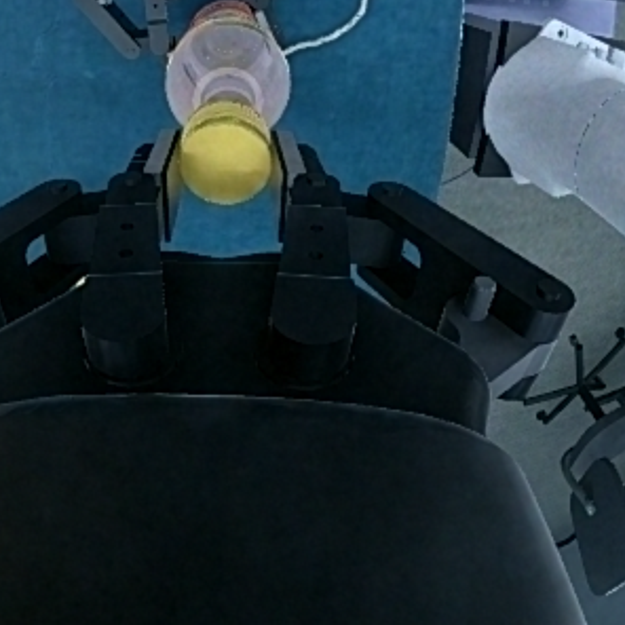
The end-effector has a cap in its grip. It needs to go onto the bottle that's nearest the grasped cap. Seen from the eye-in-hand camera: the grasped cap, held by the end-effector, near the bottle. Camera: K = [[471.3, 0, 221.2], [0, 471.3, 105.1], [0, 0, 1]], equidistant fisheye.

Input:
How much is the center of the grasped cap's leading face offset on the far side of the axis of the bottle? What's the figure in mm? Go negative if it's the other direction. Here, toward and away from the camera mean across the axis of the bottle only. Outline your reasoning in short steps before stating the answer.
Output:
Leading end at (226, 140), bottle at (228, 115)
Gap along the axis ≈ 35.2 mm
Pushed straight on, it lands at (227, 110)
Its miss has a component of 5.1 px towards the camera
Scale that way ≈ 2.26 px/mm
Offset = 5.1 / 2.26 = 2.3 mm
Answer: -2.3
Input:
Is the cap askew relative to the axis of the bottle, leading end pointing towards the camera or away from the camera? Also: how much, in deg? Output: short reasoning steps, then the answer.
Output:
If it were straight, the cap would be seen about 21° from end-on
It's seen about 21° from end-on
Its back end leans 21 - 21 = 0°
Answer: 0°
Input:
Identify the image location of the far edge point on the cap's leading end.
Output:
(225, 179)
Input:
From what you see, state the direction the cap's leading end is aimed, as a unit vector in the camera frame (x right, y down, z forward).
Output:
[0.01, -0.30, 0.95]
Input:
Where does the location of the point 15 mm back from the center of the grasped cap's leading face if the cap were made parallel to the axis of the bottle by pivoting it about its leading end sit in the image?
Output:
(225, 157)
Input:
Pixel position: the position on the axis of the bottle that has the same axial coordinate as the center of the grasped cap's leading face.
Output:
(227, 146)
